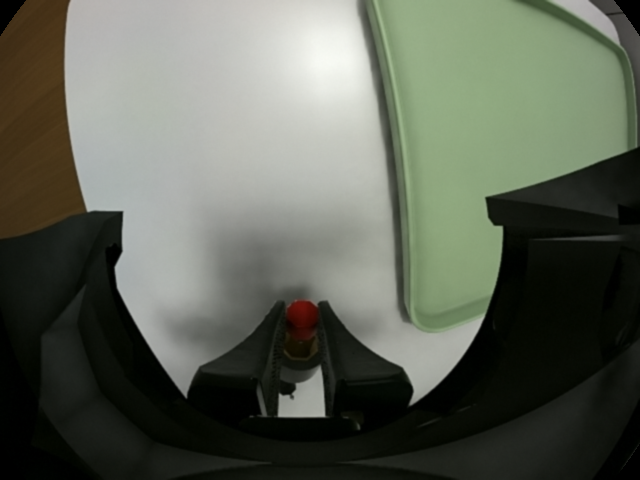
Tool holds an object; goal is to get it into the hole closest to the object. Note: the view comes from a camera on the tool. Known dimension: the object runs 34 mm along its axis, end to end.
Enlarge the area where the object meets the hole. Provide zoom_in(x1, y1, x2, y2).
zoom_in(260, 300, 360, 400)
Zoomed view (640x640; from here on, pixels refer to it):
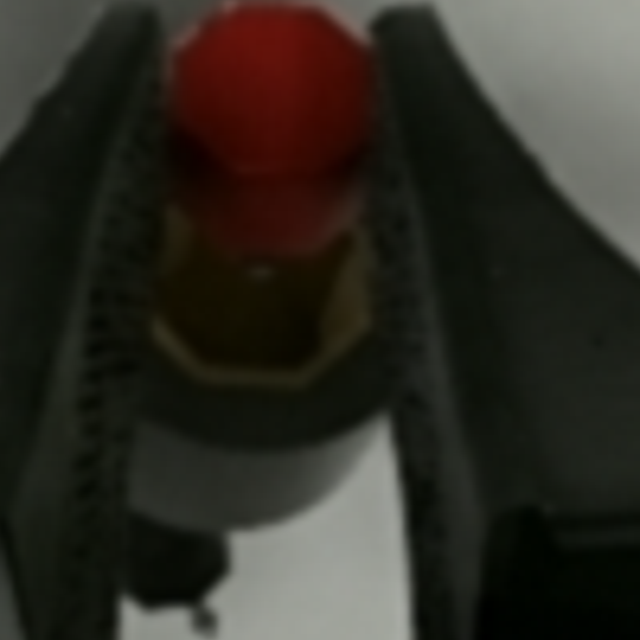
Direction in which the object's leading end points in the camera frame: [-0.10, 0.74, 0.67]
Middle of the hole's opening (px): (251, 270)
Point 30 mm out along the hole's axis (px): (301, 122)
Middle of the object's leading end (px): (259, 268)
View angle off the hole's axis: 26°
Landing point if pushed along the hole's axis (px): (255, 278)
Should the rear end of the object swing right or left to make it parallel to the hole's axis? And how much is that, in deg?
Right, 6°
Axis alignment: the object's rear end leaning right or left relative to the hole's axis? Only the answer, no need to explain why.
Left
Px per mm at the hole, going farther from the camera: 9.1
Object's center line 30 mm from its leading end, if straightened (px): (312, 116)
